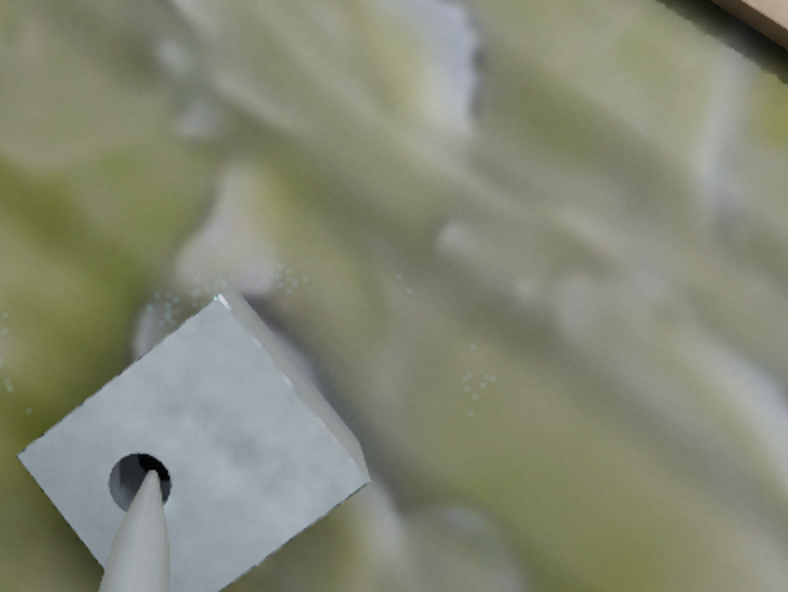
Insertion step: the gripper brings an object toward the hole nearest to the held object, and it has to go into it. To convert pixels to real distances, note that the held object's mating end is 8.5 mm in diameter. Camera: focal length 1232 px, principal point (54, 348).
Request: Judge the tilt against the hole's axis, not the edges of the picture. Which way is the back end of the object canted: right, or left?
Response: It's canted right.

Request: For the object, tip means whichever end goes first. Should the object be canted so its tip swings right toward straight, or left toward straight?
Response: Right

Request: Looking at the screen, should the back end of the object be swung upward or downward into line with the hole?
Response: upward

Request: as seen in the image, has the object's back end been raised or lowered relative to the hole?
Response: it's been lowered.

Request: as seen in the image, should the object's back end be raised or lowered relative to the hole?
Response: it should be raised.

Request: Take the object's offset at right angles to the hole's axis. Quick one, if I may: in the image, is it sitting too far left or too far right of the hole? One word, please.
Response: right

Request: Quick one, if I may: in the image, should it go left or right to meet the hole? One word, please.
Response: left

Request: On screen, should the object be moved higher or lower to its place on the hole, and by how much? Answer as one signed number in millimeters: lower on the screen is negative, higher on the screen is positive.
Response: -3 mm
